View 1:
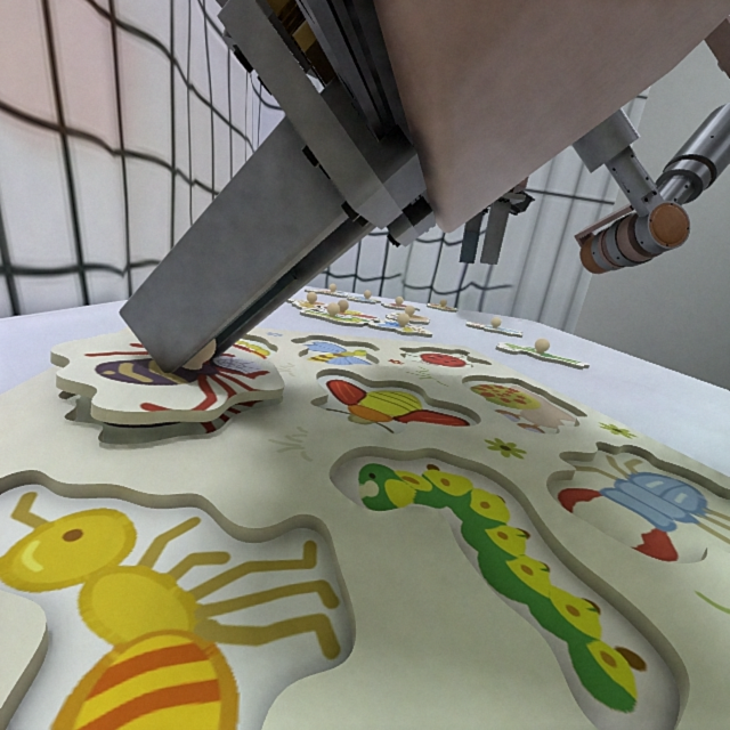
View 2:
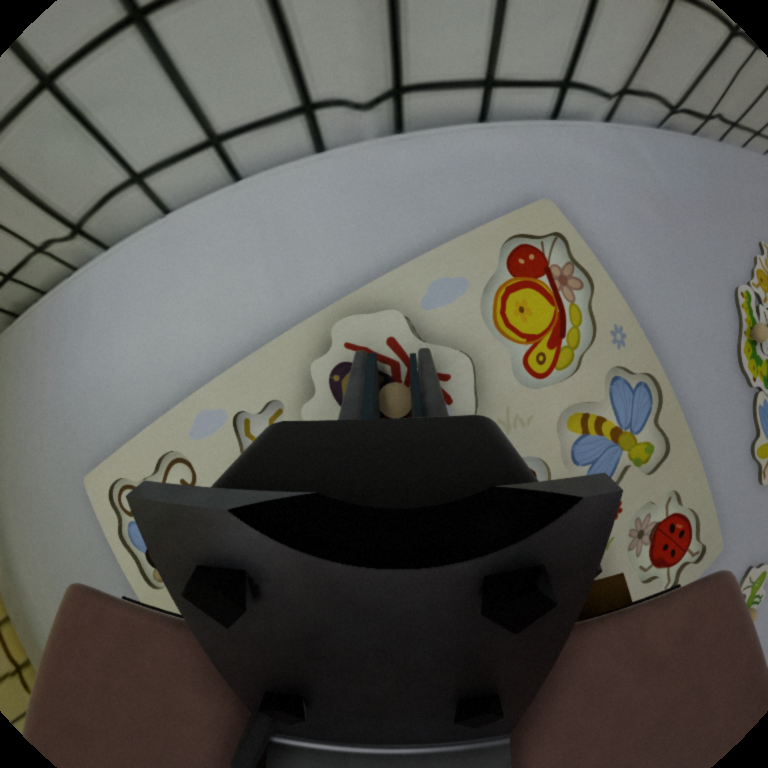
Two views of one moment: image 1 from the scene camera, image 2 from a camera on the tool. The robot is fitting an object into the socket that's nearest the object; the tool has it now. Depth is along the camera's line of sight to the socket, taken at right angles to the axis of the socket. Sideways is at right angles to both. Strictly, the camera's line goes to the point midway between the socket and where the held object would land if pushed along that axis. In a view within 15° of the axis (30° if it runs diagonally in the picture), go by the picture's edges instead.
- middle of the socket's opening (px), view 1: (184, 394)
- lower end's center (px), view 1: (182, 376)
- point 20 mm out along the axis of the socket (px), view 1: (184, 336)
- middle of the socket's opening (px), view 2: (397, 392)
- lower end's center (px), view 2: (388, 396)
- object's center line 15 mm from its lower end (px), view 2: (387, 399)
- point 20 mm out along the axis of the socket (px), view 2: (395, 387)
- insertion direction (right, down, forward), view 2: [0.07, 0.11, 0.99]
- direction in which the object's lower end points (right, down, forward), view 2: [0.04, -0.03, 1.00]
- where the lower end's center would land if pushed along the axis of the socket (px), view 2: (389, 397)
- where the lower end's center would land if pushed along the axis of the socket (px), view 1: (182, 398)

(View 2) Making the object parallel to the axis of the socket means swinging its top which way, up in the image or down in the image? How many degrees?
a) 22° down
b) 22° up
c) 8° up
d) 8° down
c

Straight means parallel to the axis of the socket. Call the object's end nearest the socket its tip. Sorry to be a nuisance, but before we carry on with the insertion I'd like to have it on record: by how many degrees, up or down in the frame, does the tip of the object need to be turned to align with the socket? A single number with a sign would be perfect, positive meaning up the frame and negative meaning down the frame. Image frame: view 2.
-8°

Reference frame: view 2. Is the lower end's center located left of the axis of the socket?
yes

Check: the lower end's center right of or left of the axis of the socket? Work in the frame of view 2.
left

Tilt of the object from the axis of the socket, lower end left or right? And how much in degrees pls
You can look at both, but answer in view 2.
left, 1°

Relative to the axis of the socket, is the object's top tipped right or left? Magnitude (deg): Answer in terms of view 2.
right, 1°

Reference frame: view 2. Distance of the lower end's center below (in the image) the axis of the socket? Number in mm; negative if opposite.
1.9

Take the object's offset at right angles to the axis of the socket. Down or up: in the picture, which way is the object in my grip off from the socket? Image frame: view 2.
down

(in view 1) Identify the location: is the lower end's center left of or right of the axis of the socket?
left

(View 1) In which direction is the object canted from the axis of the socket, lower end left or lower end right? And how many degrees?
left, 7°

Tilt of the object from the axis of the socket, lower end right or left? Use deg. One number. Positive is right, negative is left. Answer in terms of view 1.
-7

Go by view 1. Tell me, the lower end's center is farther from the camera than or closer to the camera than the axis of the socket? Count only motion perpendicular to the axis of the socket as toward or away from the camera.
closer

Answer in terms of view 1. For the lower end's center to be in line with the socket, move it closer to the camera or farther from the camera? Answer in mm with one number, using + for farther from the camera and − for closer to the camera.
3.7
